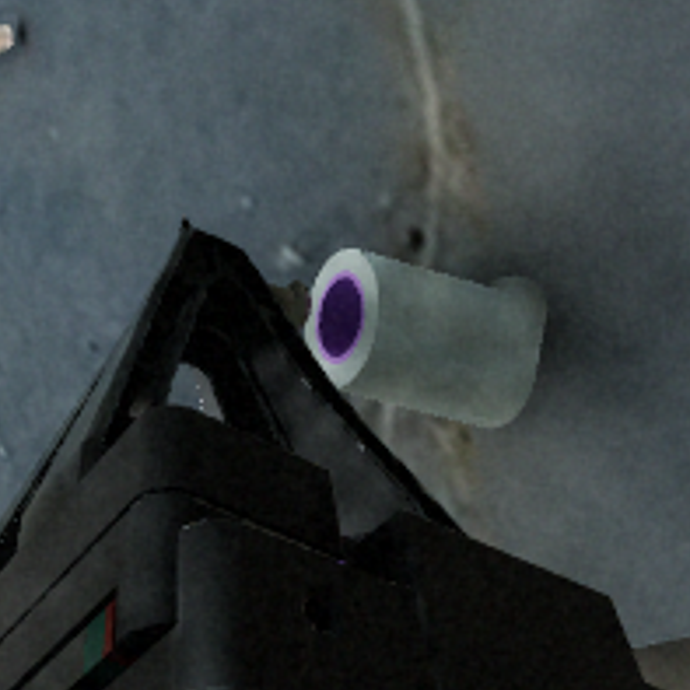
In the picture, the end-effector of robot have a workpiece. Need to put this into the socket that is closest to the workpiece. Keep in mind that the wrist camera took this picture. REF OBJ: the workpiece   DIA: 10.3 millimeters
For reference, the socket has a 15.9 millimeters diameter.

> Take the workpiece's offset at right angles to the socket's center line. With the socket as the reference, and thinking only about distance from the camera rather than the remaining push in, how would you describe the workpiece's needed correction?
Further from the camera

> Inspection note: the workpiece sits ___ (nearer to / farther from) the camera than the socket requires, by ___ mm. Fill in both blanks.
Nearer to, 3 mm

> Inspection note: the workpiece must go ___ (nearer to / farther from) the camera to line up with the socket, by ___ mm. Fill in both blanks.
Farther from, 3 mm
